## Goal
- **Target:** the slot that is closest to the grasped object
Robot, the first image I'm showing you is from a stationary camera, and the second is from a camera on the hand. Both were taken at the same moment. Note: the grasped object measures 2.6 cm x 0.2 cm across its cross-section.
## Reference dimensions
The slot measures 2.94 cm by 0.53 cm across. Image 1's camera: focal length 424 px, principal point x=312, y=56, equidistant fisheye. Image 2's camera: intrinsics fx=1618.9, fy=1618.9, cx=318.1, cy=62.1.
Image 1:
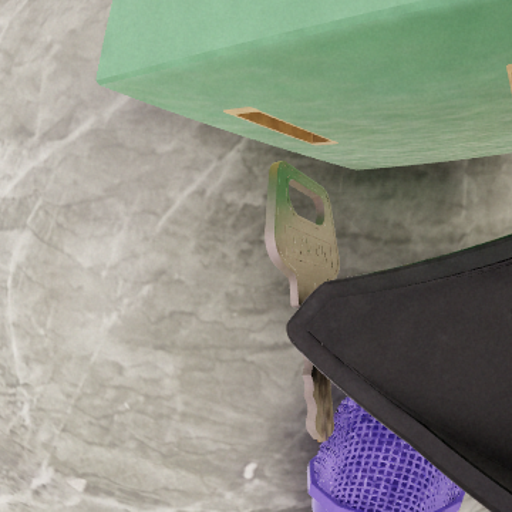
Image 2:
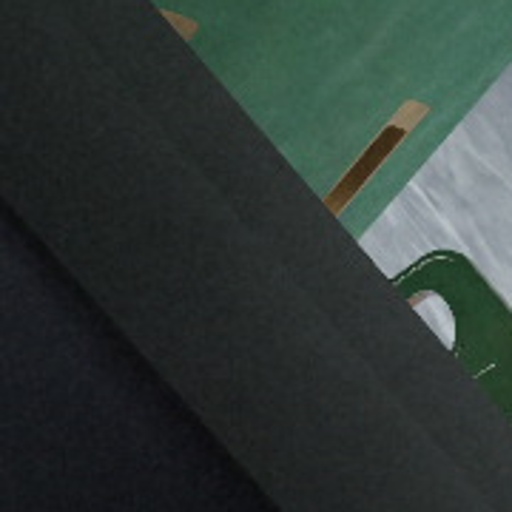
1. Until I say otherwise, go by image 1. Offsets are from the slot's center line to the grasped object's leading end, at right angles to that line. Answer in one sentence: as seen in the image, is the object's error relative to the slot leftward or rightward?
Its error is rightward.
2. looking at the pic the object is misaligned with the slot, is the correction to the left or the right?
to the left
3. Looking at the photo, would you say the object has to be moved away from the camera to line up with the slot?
Yes
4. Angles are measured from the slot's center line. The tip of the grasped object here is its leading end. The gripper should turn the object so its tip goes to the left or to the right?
So the tip goes to the right.
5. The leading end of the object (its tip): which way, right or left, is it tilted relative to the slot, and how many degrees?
Left, 4°
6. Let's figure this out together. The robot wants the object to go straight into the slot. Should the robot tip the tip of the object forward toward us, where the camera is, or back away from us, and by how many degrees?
Forward toward us, 17 degrees.
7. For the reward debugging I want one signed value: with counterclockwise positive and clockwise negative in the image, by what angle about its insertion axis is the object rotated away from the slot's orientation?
-2°
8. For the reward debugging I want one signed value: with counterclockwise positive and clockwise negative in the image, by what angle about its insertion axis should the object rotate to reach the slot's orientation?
2°
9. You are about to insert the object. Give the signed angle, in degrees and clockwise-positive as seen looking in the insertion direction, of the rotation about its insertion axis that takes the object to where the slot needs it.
-2°
